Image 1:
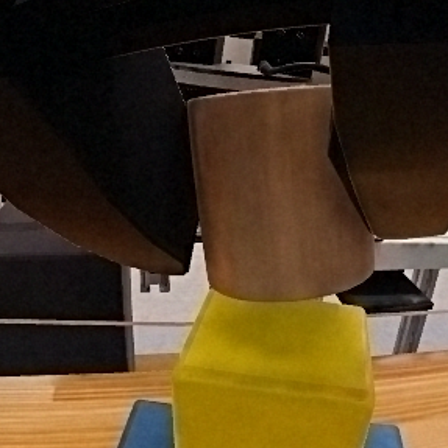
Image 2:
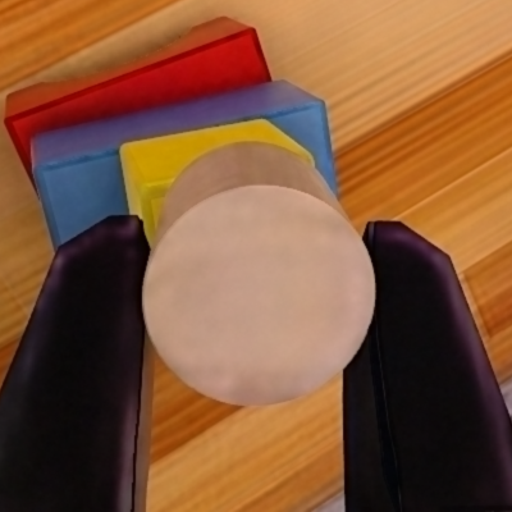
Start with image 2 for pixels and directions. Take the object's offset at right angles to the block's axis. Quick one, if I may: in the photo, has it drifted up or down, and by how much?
Up, 7 mm

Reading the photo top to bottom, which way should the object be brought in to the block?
Toward the bottom

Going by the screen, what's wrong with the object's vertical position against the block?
It's high

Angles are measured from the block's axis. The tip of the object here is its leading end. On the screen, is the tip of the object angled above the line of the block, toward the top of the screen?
No

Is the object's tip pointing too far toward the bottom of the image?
Yes

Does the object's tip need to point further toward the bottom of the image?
No

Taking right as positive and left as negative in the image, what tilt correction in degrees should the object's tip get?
-13°

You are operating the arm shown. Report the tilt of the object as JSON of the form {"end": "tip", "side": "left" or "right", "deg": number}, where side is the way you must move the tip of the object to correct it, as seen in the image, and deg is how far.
{"end": "tip", "side": "left", "deg": 13}
